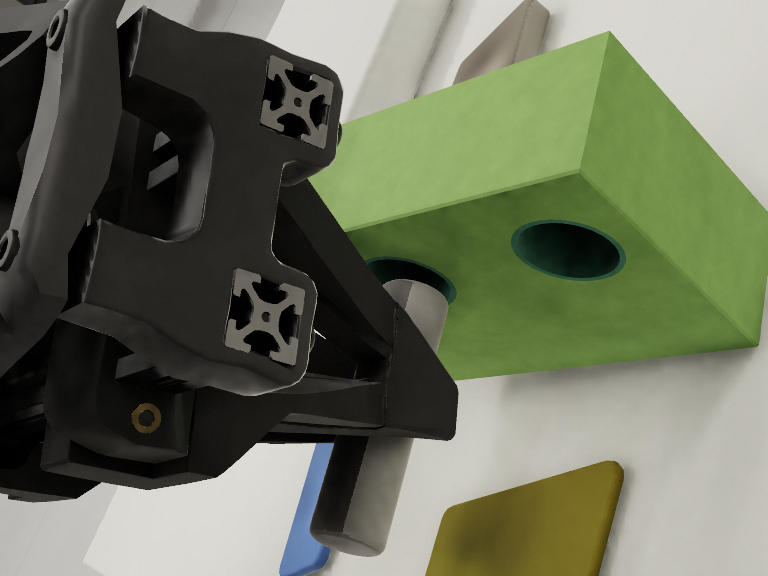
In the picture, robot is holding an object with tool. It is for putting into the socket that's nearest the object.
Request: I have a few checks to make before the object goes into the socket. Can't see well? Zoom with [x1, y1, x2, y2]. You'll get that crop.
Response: [210, 150, 610, 550]
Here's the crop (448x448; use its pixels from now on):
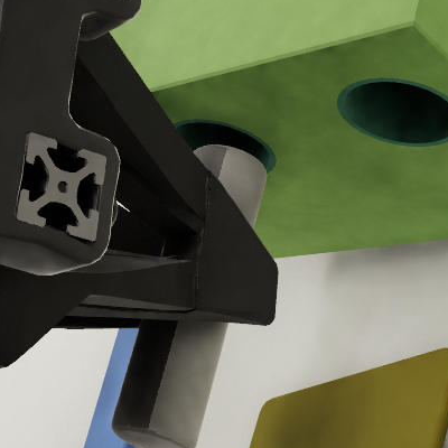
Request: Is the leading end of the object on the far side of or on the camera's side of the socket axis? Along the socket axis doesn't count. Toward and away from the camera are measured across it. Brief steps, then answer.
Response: Leading end at [230, 161], socket at [220, 149]
Gap along the axis ≈ 5.6 mm
Pushed straight in, it lands at [236, 137]
Its miss has a component of 16.5 px towards the camera
Scale that way ≈ 2.21 px/mm
Offset = 16.5 / 2.21 = 7.5 mm
So: camera's side
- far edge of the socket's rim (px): [214, 171]
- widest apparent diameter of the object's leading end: 79 px
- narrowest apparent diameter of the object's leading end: 34 px
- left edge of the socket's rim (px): [170, 135]
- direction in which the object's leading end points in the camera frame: [0.25, -0.86, 0.44]
